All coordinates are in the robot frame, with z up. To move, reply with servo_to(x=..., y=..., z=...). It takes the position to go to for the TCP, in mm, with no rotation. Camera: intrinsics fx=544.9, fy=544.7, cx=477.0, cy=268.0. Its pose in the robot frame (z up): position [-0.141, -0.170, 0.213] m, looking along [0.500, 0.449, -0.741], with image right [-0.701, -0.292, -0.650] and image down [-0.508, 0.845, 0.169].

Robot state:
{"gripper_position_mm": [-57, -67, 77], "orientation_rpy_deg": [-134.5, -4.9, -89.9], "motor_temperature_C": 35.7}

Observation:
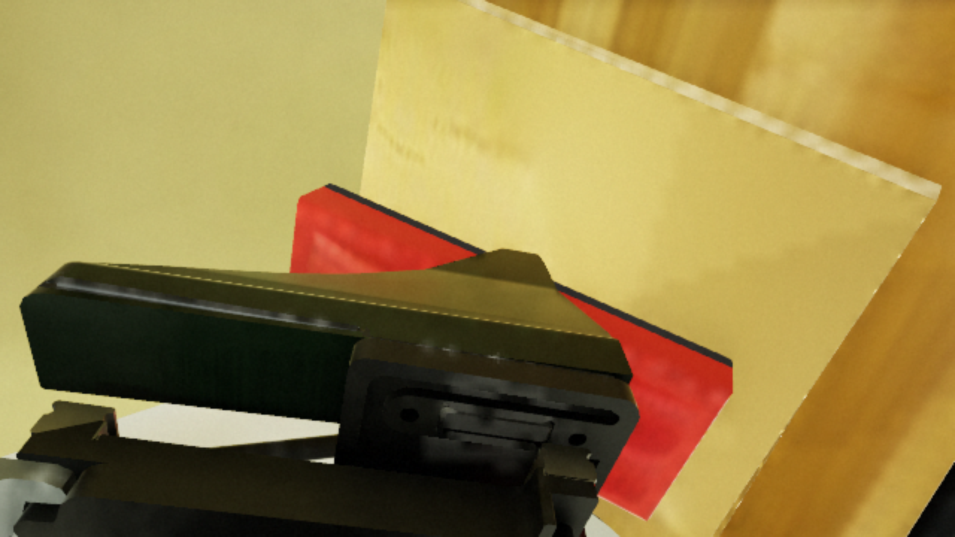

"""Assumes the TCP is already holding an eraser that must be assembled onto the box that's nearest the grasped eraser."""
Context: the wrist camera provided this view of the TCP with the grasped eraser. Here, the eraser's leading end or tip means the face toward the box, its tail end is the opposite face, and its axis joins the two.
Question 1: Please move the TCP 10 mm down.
servo_to(x=-57, y=-67, z=67)

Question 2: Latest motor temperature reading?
35.7 C

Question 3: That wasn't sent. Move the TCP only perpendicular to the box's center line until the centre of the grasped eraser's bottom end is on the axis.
servo_to(x=-31, y=-76, z=77)
